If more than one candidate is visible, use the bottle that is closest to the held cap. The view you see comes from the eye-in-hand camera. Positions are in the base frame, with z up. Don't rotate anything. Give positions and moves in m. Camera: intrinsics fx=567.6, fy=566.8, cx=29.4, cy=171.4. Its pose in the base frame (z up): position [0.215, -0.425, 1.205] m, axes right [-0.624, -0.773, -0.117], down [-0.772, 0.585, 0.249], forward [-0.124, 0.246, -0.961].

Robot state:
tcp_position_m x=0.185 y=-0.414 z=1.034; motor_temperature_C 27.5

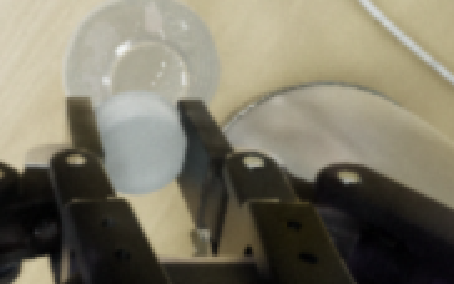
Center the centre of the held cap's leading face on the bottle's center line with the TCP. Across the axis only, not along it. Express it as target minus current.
x=0.006 y=-0.013 z=0.000
